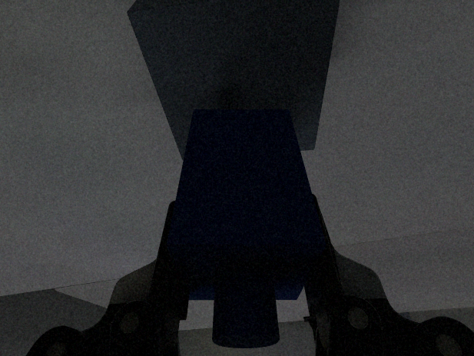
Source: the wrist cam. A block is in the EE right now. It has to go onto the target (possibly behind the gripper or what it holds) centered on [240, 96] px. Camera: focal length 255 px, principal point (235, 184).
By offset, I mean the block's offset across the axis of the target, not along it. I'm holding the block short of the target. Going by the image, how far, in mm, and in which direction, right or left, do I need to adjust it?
1 mm, right

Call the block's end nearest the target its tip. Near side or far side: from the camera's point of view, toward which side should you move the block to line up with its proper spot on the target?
Near side

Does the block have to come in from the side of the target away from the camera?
Yes

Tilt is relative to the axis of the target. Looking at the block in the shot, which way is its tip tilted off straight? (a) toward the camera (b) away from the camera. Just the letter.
b

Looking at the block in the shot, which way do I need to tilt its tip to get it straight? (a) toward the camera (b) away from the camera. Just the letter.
a

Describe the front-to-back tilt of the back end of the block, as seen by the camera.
Leaning toward the camera

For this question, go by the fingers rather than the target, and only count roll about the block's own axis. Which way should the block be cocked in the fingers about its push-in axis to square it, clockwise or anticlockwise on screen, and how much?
anticlockwise, 5°

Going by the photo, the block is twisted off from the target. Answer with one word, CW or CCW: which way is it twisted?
CW

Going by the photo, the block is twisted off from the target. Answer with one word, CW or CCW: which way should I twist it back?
CCW
